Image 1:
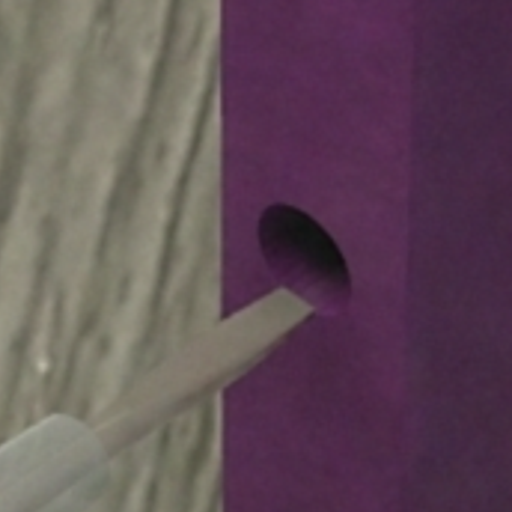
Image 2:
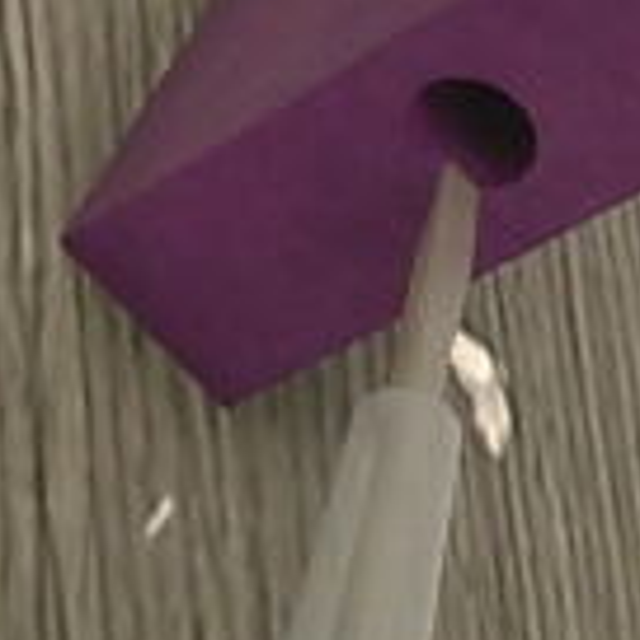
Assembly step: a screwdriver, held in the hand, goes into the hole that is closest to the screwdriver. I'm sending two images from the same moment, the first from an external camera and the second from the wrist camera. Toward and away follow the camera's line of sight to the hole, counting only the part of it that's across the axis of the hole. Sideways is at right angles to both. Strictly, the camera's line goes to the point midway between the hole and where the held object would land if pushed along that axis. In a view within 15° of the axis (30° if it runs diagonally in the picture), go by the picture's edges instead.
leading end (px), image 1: (298, 300)
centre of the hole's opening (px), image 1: (304, 260)
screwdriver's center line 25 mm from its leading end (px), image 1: (58, 468)
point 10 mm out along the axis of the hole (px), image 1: (198, 335)
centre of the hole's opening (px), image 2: (471, 133)
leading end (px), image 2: (462, 178)
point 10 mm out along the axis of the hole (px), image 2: (420, 232)
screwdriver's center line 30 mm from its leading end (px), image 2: (389, 507)
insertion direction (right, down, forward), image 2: [0.33, -0.63, 0.71]
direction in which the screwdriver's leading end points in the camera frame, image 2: [0.16, -0.63, 0.76]
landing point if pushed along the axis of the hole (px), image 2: (472, 158)
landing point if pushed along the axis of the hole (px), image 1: (320, 284)
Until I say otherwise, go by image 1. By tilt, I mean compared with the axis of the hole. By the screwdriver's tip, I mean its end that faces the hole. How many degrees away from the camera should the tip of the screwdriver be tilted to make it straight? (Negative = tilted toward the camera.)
-10°
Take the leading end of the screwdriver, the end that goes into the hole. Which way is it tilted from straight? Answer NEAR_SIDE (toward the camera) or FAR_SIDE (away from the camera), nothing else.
FAR_SIDE
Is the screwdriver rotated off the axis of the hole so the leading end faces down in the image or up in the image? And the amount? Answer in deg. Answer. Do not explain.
0°
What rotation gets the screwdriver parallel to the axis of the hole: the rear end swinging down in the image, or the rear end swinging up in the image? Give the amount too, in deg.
0°
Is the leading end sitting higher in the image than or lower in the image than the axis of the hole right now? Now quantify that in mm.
lower, 2.0 mm
